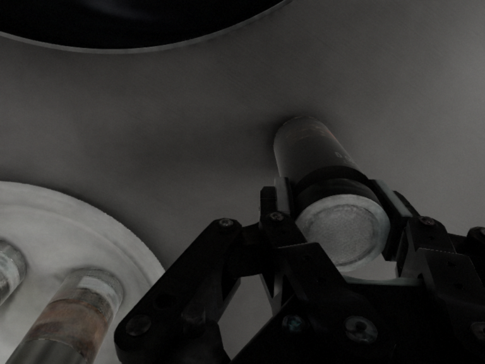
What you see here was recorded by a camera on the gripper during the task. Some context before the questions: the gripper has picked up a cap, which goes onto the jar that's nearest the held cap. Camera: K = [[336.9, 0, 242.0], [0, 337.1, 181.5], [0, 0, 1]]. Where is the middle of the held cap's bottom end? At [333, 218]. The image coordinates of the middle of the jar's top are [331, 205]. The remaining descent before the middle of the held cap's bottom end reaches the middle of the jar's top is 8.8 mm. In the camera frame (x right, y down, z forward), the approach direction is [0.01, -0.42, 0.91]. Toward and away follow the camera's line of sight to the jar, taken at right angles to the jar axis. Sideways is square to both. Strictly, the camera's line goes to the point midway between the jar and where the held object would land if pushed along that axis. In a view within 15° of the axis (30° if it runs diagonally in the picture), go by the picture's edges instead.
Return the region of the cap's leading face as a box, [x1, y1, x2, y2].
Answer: [286, 178, 380, 253]
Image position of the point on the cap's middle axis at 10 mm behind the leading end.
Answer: [338, 232]
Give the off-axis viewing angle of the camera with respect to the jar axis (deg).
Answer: 32.0
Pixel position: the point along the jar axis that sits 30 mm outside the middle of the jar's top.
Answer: [350, 244]
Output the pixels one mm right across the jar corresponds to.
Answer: 2.2
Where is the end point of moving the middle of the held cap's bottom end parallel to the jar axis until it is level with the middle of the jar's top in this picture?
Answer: [328, 208]
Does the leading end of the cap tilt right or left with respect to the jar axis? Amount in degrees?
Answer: 3.0° right
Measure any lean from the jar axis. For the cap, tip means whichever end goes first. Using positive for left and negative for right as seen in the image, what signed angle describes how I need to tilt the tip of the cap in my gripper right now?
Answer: 3.0°
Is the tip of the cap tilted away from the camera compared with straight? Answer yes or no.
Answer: no
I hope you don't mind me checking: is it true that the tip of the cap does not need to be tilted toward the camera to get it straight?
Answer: Yes
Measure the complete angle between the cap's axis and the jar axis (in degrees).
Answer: 5.4
